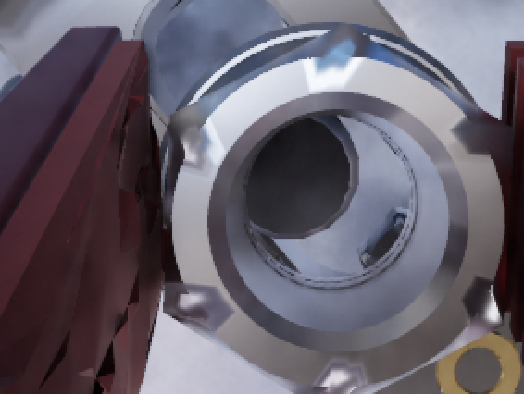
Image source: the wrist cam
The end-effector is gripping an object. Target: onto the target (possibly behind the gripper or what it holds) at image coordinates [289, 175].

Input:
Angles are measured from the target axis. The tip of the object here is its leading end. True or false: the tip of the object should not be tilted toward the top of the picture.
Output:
False
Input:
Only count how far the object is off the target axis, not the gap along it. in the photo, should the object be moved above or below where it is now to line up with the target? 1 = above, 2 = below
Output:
1
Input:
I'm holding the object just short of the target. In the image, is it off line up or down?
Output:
down
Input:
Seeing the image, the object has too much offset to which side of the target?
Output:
The right
